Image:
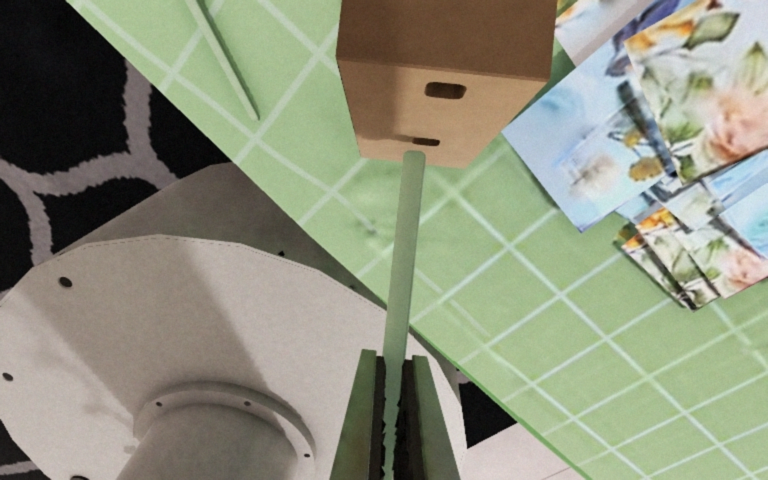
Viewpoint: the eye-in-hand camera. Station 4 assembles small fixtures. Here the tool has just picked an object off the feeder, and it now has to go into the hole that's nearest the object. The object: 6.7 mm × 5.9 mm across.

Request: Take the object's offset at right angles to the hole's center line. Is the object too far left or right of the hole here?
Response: left

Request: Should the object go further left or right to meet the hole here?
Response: right

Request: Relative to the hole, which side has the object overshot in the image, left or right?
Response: Left

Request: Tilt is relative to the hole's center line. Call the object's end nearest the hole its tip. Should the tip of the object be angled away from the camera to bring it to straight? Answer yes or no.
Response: no

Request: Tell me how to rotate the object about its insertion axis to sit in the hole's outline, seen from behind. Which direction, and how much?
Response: Clockwise, 9 degrees

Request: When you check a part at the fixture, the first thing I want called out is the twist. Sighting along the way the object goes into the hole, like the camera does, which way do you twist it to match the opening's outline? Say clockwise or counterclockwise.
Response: clockwise

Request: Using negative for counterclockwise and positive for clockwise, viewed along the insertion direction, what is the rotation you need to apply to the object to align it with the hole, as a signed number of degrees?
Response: +9°

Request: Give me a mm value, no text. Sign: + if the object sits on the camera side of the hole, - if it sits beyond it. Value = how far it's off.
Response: 2

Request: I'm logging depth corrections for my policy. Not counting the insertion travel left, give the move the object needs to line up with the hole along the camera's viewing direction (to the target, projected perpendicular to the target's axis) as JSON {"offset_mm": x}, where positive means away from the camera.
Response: {"offset_mm": 2}

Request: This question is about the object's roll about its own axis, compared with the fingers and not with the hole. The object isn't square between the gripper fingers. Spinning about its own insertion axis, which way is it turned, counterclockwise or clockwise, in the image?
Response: counterclockwise

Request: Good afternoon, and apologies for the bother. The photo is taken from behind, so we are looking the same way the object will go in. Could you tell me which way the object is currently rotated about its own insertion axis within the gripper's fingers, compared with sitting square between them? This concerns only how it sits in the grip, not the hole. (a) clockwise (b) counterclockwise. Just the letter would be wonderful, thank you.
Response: b

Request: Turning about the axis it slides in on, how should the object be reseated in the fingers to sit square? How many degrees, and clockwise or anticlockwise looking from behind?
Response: 10 degrees clockwise
